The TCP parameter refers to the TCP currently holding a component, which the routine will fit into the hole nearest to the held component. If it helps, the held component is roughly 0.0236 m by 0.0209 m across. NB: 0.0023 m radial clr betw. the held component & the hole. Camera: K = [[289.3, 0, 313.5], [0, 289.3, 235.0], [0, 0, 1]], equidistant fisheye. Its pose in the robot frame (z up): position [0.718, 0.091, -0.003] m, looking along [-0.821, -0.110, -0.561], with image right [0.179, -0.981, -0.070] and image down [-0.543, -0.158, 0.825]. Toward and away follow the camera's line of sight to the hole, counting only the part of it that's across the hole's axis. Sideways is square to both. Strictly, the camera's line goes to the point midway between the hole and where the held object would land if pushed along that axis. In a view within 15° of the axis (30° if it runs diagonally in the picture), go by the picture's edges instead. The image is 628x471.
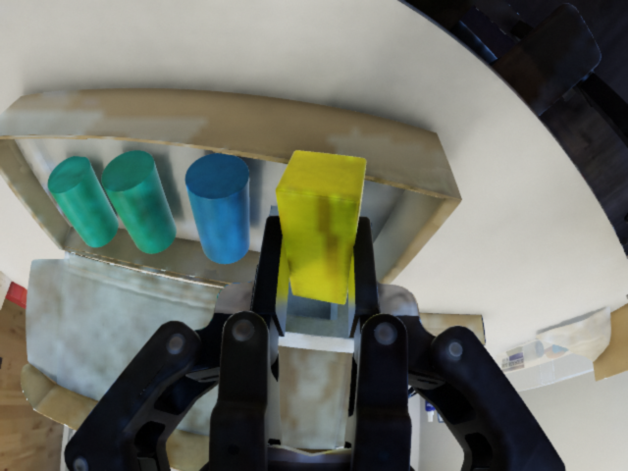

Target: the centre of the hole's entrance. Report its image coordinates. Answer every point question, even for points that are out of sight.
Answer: (310, 292)
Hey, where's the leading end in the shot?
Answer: (323, 280)
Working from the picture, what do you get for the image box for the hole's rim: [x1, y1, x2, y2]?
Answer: [278, 265, 338, 320]
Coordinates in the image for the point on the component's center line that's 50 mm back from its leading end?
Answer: (323, 197)
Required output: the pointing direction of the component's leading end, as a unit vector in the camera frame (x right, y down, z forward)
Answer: [0.02, 0.64, 0.76]
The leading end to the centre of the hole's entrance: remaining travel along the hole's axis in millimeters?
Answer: 14 mm
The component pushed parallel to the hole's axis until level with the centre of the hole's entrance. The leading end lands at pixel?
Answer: (317, 292)
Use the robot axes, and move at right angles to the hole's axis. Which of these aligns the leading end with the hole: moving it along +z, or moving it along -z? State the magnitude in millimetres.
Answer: +z, 1 mm
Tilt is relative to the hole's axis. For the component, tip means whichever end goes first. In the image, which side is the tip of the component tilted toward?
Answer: Right
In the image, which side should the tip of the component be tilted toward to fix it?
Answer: Left
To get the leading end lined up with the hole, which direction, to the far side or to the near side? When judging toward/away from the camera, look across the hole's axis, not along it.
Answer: near side
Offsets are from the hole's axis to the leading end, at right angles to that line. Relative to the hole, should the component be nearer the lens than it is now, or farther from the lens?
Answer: Nearer
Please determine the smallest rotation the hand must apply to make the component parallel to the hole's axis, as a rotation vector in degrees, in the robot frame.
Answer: [0, -6, -12]
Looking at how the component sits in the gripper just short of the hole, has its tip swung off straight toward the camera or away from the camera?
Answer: Its tip has swung 2° toward the camera.
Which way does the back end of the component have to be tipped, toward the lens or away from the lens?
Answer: Toward the lens
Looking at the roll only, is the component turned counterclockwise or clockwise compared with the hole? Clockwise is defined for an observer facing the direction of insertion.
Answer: clockwise
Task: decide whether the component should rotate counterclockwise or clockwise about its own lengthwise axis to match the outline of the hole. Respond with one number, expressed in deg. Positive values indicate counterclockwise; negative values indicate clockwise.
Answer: 9
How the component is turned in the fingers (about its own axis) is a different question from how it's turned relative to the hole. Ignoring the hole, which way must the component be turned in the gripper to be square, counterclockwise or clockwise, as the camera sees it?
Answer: It must be turned counterclockwise in the gripper.
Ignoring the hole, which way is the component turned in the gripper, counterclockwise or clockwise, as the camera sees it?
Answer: It's turned clockwise in the gripper.
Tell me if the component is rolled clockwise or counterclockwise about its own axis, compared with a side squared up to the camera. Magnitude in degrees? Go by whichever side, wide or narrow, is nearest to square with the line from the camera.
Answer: clockwise, 11°
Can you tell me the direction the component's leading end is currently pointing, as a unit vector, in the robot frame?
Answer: [-0.97, -0.21, 0.10]
